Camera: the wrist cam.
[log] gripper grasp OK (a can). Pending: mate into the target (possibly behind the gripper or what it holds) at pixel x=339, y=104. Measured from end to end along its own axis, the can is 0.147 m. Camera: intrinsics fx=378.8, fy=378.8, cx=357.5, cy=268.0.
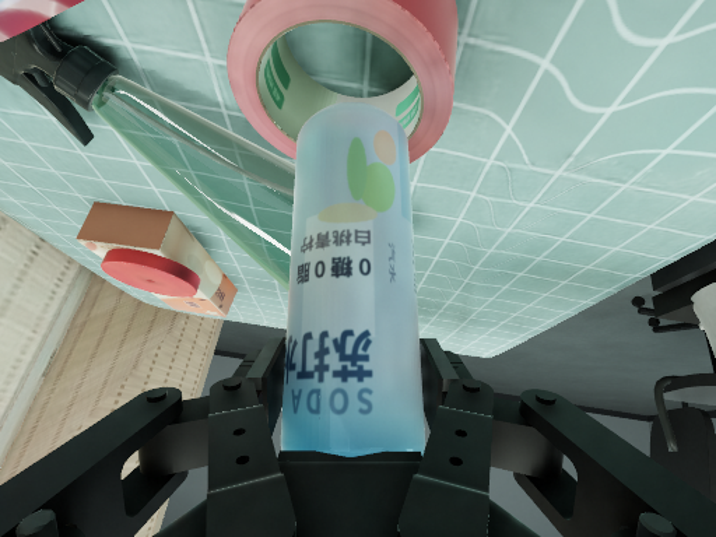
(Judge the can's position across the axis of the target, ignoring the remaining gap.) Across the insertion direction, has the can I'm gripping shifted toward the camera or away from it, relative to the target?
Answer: It has shifted away from the camera.

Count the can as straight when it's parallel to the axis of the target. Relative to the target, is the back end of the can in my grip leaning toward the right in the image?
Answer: Yes

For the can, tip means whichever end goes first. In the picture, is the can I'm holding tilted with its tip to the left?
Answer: Yes

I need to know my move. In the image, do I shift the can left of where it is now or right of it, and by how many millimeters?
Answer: Left of it, 9 mm

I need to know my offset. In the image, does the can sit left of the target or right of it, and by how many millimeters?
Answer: Right of it, 9 mm

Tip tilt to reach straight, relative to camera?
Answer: 3.8° away from the camera.

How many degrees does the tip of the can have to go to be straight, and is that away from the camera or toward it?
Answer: 3.8°, away from the camera
